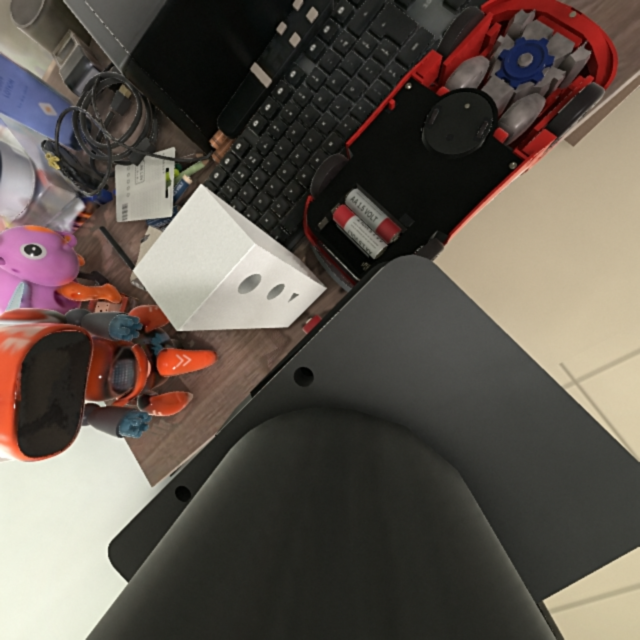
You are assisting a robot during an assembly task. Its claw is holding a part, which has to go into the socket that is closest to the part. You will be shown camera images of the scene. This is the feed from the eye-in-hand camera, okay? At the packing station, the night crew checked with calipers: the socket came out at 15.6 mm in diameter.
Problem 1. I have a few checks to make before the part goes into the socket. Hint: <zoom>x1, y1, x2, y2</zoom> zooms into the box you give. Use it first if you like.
<zoom>230, 230, 330, 330</zoom>
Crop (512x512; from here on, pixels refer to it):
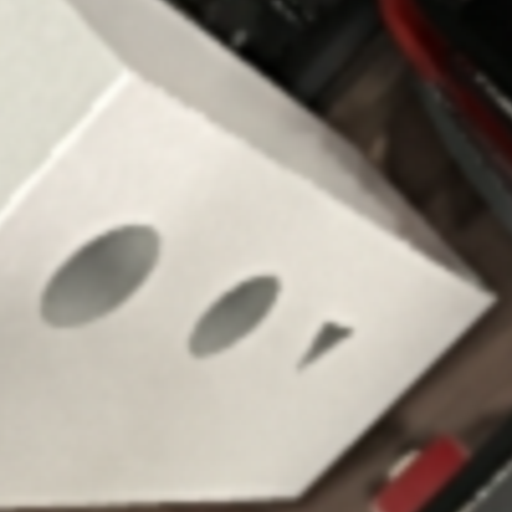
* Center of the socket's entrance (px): (234, 316)
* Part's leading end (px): (401, 463)
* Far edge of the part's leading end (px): (404, 467)
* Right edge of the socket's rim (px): (278, 278)
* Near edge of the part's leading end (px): (398, 458)
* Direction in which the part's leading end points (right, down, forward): [-0.69, -0.72, 0.07]
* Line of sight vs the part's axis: 84.0 deg
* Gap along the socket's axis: 31.8 mm
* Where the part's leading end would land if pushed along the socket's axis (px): (248, 290)

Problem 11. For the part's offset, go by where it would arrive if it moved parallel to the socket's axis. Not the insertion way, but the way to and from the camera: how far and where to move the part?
3.7 mm farther from the camera

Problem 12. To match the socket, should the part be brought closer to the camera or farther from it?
Farther
